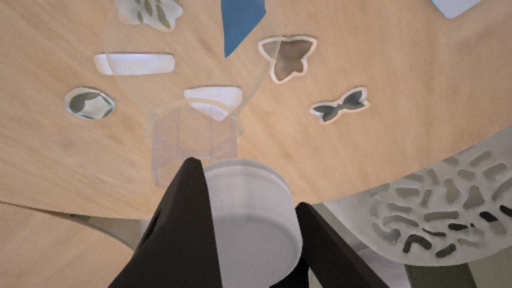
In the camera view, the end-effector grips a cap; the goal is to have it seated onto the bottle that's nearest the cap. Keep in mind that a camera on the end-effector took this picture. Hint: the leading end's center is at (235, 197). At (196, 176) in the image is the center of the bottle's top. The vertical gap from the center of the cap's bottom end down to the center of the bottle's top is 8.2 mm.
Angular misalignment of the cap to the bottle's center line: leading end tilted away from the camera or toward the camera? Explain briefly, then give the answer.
If it were straight, the cap would be seen about 66° from end-on
It's seen about 44° from end-on
Its tail end leans 66 - 44 = 22° toward the camera, so its leading end points away from the camera
Final answer: away

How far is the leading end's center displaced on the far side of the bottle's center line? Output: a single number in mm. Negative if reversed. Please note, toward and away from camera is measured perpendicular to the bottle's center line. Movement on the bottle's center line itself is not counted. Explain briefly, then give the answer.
Leading end at (235, 197), bottle at (196, 176)
Gap along the axis ≈ 8.2 mm
Pushed straight on, it lands at (233, 172)
Its miss has a component of 1.8 px toward the camera
Scale that way ≈ 1.55 px/mm
Offset = 1.8 / 1.55 = 1.2 mm
Final answer: -1.2
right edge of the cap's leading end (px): (288, 196)
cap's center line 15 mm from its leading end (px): (237, 238)
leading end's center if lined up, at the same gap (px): (196, 201)
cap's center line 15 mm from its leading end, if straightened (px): (238, 248)
